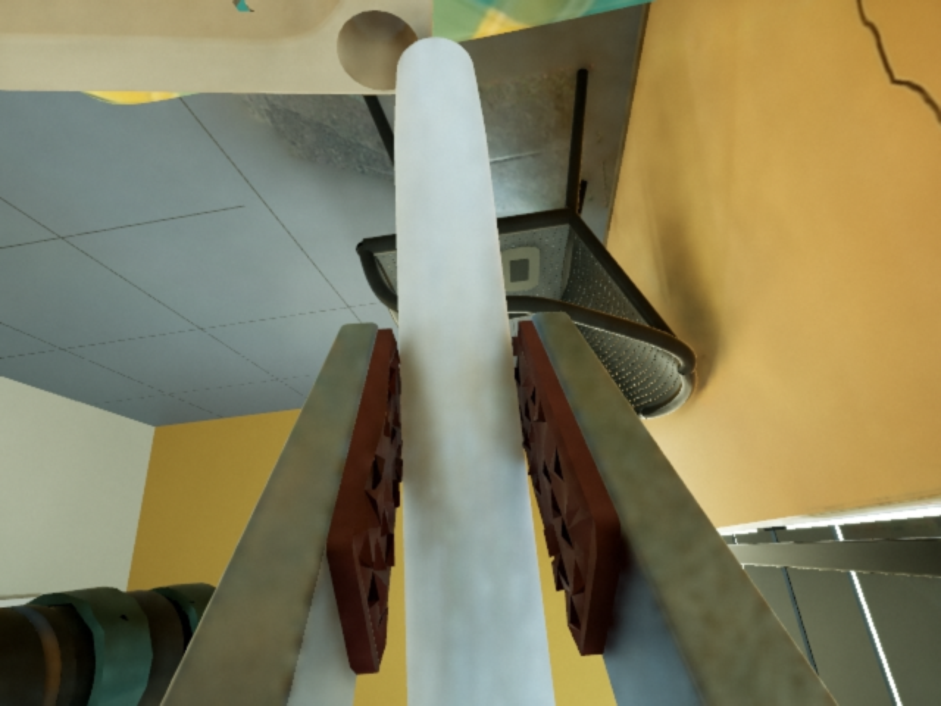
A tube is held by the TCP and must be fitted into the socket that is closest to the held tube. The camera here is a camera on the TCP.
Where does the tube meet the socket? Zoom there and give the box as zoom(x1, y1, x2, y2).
zoom(200, 0, 670, 470)
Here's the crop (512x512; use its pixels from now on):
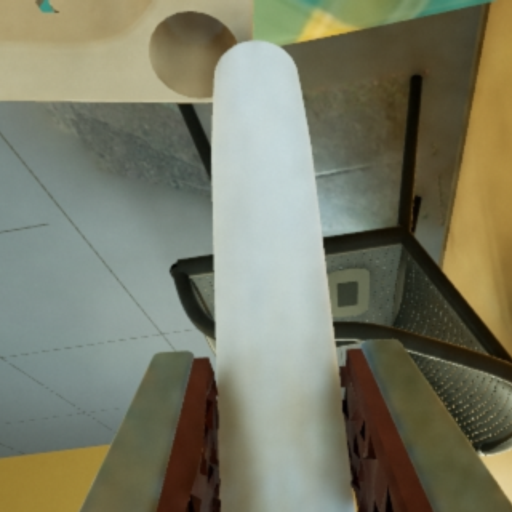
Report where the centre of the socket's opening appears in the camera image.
(195, 57)
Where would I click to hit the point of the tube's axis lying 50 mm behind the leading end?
(274, 325)
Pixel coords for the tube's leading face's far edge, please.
(255, 113)
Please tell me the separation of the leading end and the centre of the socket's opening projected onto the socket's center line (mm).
4 mm
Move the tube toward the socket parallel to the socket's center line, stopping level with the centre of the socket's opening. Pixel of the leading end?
(255, 64)
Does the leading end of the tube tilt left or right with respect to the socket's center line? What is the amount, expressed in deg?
0°
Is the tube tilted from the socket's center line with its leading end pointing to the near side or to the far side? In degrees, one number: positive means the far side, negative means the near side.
-2
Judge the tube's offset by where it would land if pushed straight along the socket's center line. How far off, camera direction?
1 mm too far from the camera.
